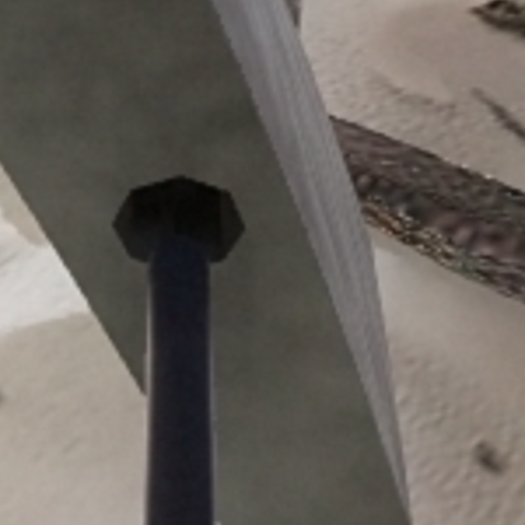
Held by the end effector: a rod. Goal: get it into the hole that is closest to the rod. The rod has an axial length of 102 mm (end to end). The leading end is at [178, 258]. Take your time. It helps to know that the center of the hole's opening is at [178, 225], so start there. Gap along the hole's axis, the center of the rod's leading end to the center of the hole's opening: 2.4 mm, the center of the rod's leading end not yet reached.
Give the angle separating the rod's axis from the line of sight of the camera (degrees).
35
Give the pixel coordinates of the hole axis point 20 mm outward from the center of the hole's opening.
[181, 395]
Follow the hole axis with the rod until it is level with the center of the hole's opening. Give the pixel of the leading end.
[178, 240]
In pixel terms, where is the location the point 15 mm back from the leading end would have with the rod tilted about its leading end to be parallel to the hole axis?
[181, 385]
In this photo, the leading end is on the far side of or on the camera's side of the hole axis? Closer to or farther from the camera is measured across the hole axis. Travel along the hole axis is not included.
Far side
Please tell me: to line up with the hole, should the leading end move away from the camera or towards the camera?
Towards
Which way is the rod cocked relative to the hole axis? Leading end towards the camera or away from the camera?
Away
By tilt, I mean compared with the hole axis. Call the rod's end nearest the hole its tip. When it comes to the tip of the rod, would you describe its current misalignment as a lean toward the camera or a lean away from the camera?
Away
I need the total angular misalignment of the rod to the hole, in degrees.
7
